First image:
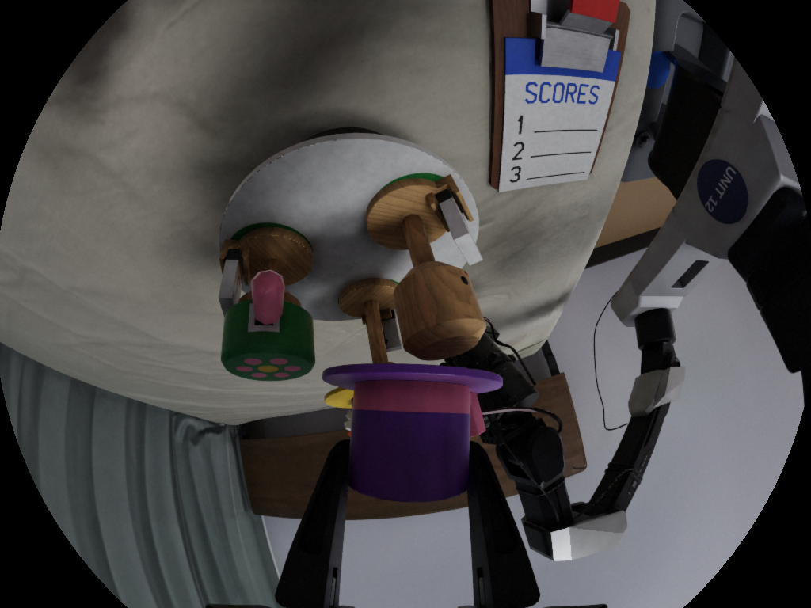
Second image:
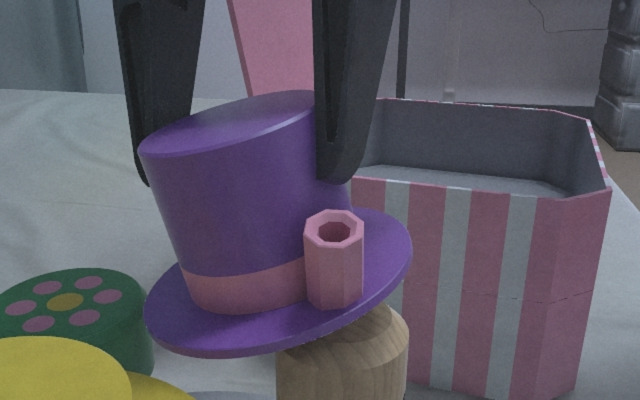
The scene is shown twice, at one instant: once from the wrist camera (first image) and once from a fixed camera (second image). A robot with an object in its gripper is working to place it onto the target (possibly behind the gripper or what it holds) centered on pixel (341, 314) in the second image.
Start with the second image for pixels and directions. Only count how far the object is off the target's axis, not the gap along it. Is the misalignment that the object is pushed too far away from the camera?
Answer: Yes
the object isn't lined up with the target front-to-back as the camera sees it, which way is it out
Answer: back, away from the camera
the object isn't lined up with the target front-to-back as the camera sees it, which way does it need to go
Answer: forward, toward the camera
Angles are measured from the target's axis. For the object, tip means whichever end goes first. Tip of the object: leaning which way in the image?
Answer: Right
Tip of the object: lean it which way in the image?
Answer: Left
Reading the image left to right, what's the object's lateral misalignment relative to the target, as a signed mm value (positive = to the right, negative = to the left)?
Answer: -18 mm
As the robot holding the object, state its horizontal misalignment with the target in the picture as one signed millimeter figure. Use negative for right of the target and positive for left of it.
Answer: +18 mm
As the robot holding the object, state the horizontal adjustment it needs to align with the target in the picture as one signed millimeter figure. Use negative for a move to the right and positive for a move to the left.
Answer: -18 mm
